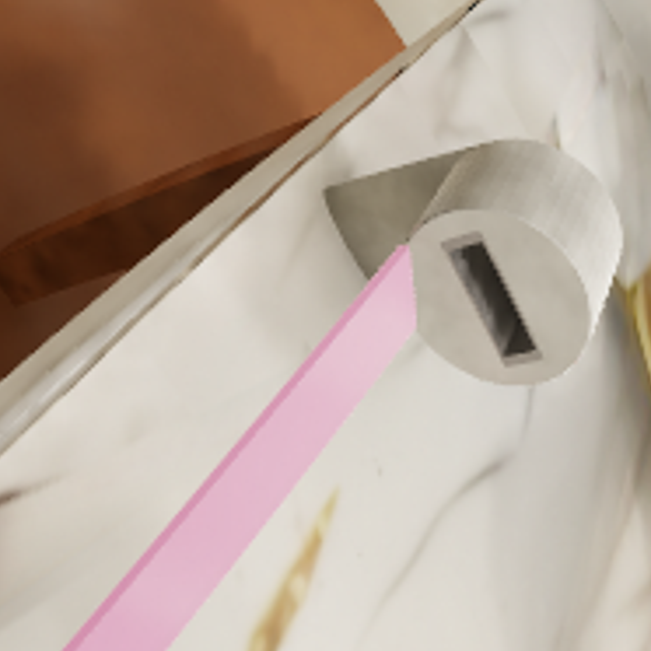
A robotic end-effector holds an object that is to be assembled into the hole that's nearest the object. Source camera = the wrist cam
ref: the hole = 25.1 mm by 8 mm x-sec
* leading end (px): (409, 285)
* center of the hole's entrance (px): (493, 300)
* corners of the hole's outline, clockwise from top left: (447, 251), (482, 241), (536, 350), (502, 357)
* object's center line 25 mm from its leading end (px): (358, 350)
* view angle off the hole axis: 34.0°
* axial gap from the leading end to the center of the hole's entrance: 5.2 mm
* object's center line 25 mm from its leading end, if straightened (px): (369, 350)
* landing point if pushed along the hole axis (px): (417, 273)
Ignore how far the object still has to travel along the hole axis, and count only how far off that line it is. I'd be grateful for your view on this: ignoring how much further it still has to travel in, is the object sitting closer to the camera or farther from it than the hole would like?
farther
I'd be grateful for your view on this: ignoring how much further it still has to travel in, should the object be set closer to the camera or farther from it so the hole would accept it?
closer
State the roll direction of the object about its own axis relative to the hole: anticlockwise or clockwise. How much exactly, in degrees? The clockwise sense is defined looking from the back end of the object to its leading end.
25.9° clockwise
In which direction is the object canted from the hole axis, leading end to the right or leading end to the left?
right
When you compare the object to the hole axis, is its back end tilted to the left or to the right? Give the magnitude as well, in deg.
4.1° left
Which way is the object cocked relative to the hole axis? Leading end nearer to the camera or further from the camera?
nearer
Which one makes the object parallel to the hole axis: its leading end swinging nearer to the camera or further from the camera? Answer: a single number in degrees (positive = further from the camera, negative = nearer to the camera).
3.6
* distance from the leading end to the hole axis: 16.2 mm
